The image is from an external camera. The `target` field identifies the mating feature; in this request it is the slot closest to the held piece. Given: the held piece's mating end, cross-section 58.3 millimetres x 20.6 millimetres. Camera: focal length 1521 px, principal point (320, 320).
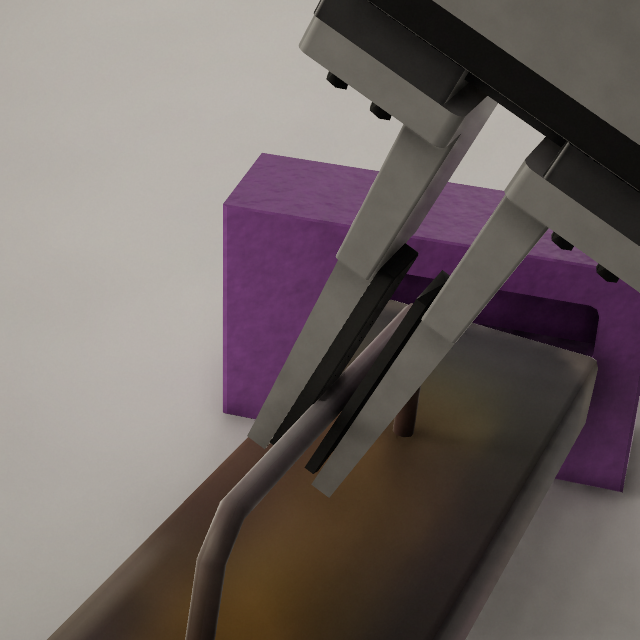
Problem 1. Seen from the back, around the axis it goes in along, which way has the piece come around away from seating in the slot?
Clockwise
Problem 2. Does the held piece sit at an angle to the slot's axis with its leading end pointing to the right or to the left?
Right
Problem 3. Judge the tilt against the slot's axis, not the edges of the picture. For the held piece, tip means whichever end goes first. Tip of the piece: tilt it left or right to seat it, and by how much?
Left by 8°
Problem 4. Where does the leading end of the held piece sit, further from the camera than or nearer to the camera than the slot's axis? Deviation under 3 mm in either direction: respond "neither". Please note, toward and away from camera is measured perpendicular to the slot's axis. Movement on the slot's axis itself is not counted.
Further
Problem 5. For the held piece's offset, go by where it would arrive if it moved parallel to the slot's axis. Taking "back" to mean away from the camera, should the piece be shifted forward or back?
forward
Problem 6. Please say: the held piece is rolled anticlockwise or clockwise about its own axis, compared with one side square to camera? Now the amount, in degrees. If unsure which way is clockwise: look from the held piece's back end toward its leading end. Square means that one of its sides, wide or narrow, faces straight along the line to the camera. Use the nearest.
23 degrees anticlockwise
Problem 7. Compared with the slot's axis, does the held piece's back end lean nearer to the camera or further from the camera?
Nearer
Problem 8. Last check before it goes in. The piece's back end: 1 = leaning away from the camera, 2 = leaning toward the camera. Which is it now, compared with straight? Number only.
2
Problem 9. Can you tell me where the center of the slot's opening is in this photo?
(477, 325)
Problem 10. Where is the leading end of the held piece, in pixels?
(484, 359)
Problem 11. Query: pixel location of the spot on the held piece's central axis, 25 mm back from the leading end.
(454, 398)
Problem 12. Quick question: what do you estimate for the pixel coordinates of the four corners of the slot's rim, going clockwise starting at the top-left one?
(365, 266), (600, 307), (588, 383), (361, 342)
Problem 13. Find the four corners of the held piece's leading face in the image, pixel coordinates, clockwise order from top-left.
(385, 295), (600, 357), (584, 425), (375, 362)
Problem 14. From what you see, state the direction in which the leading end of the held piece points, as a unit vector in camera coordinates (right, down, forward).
[0.38, -0.36, 0.85]
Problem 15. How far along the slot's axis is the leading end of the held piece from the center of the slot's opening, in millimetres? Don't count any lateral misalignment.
4.9 mm
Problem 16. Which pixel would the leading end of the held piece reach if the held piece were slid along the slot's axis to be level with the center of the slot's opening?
(487, 350)
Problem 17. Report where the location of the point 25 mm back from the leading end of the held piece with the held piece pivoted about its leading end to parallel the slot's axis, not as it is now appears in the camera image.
(464, 413)
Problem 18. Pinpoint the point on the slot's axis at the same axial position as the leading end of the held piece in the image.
(473, 334)
